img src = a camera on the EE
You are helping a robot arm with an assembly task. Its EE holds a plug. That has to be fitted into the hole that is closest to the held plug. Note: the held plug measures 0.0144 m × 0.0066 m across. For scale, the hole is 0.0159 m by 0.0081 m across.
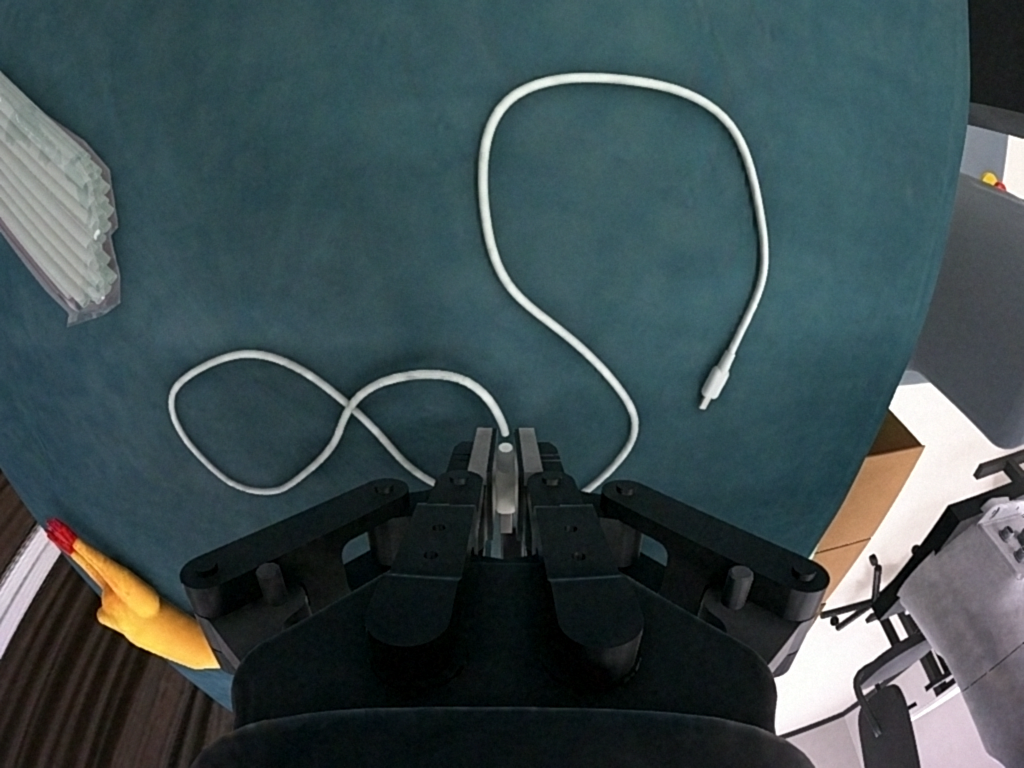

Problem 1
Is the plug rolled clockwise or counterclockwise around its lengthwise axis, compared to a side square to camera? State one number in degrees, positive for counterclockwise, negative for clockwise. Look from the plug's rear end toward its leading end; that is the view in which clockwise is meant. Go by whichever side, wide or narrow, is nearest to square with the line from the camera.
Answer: 1.5
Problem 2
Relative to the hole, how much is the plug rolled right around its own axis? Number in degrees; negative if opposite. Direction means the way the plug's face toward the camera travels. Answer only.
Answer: 0.3
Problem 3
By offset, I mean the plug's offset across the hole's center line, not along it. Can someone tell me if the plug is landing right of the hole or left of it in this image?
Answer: It's landing left of it.
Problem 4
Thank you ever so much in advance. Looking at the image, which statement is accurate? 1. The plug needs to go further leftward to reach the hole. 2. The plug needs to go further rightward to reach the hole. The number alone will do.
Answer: 2
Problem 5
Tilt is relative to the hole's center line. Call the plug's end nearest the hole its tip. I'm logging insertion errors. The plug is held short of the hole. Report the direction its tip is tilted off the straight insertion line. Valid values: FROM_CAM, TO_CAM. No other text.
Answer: FROM_CAM
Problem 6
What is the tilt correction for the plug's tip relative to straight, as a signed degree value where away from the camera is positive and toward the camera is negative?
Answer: -4.6°
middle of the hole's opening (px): [512, 543]
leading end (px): [505, 519]
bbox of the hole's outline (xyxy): [501, 527, 523, 560]
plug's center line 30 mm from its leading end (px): [505, 462]
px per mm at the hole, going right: 2.6
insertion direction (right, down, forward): [0.00, 0.84, 0.54]
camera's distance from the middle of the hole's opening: 18.0 cm
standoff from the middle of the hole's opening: 14 mm
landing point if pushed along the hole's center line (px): [505, 543]
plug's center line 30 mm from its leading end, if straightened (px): [504, 457]
